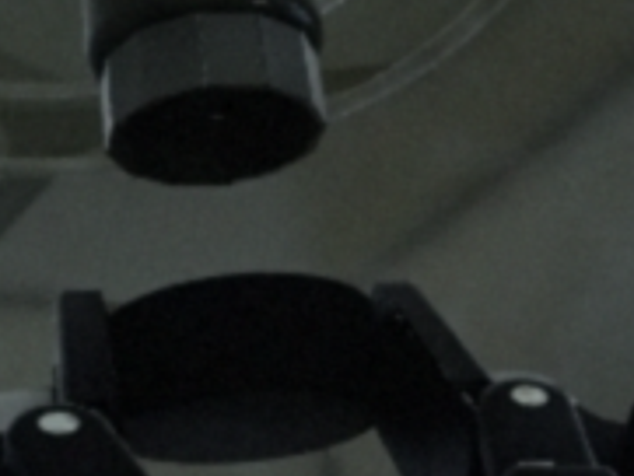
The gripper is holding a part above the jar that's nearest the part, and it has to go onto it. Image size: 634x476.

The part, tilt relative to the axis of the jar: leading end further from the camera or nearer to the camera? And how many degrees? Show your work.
If it were straight, the part would be seen about 73° from end-on
It's seen about 70° from end-on
Its tail end leans 73 - 70 = 3° nearer to the camera, so its leading end points further from the camera
Answer: further, 3°

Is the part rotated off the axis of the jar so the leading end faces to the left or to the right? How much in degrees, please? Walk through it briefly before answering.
Leading end at (237, 323)
10 mm back along its center line: (242, 386)
If it were straight, that would be at (242, 387)
The difference has a component of 0.5 px to the left
At about 6.74 px/mm, that's 0.5 / 6.74 = 0.1 mm
Its tail end leans asin(0.1 / 10) = 1° that way, so its leading end points to the right
Answer: right, 1°

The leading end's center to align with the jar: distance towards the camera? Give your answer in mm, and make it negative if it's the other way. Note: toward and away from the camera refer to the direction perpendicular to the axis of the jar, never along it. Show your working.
Leading end at (237, 323), jar at (216, 140)
Gap along the axis ≈ 32.8 mm
Pushed straight on, it lands at (217, 132)
Its miss has a component of 7.5 px nearer to the camera
Scale that way ≈ 2.76 px/mm
Offset = 7.5 / 2.76 = 2.7 mm
Answer: -2.7

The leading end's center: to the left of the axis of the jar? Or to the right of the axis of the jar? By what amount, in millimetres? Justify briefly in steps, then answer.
Leading end at (237, 323), jar at (216, 140)
Gap along the axis ≈ 32.8 mm
Pushed straight on, it lands at (217, 132)
Its miss has a component of 1.9 px to the right
Scale that way ≈ 6.05 px/mm
Offset = 1.9 / 6.05 = 0.3 mm
Answer: right, 0.3 mm

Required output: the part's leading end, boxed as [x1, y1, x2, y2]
[96, 266, 377, 369]

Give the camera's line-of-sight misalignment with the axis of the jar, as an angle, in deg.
63°

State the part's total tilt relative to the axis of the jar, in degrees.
3°

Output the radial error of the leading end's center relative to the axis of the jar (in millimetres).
2.7 mm
